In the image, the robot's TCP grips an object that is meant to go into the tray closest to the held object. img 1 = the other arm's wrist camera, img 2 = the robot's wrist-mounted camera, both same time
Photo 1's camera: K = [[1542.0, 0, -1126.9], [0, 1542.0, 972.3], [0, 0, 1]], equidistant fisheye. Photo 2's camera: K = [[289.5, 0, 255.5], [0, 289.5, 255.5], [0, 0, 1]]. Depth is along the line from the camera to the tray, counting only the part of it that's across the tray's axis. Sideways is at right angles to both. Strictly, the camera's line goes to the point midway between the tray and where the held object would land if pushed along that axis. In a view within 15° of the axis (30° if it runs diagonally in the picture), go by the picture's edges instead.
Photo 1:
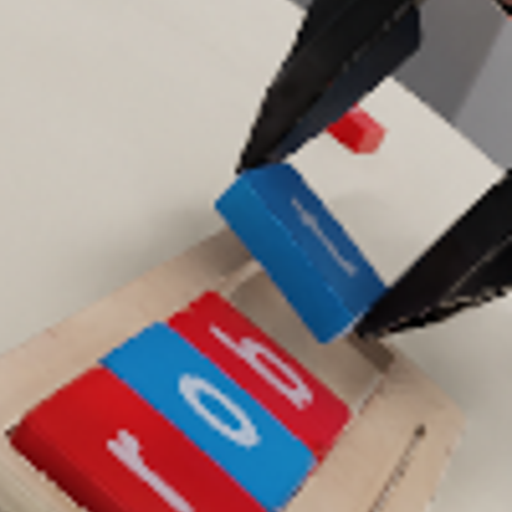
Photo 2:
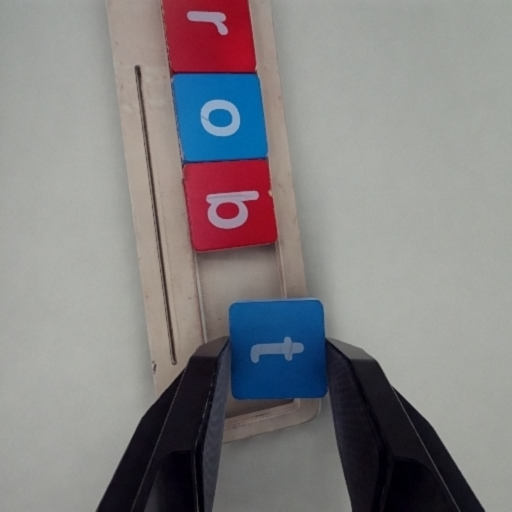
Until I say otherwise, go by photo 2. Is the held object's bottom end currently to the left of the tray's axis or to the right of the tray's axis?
right
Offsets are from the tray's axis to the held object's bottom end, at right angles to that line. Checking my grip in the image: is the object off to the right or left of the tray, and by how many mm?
Right, 9.3 mm
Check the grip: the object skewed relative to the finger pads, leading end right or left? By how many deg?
right, 1.2°
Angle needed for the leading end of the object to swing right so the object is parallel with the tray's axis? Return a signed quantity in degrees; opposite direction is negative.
-13.8
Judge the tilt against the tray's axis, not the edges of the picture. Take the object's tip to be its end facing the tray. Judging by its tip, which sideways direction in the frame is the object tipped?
Right
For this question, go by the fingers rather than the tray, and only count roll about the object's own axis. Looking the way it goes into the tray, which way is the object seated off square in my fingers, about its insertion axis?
Counterclockwise
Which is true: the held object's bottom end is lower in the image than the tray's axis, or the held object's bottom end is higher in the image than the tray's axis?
lower
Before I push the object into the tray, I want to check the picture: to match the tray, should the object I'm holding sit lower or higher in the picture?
higher
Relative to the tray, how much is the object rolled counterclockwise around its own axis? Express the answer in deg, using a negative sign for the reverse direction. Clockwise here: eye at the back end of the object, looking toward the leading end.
-5.4
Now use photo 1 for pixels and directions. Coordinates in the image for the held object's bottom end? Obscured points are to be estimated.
(291, 264)
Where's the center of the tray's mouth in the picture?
(305, 330)
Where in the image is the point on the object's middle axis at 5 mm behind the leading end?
(307, 248)
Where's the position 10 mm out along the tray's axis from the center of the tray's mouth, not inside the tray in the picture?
(329, 289)
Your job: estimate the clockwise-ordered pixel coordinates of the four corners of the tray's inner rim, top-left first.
(192, 302), (272, 247), (397, 356), (342, 433)
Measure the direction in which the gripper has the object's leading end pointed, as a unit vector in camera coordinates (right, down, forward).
[-0.06, 0.31, 0.95]
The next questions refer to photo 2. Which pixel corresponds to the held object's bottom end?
(276, 343)
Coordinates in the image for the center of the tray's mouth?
(247, 331)
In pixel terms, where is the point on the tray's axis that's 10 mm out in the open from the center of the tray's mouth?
(252, 338)
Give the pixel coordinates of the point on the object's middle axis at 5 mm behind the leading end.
(277, 346)
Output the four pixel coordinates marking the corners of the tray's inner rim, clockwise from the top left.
(192, 249), (278, 239), (300, 408), (215, 429)
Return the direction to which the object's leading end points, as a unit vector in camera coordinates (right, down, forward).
[0.04, 0.06, 1.00]
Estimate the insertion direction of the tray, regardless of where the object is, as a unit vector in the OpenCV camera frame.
[-0.20, 0.02, 0.98]
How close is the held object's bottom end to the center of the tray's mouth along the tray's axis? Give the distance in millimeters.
7.8 mm
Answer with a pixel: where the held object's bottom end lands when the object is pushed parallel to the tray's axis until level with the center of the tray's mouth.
(271, 337)
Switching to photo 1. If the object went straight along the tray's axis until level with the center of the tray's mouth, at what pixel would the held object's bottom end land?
(273, 296)
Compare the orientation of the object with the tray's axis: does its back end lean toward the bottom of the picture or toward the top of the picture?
down
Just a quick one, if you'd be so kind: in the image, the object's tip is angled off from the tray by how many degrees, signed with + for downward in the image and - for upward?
-13.1°
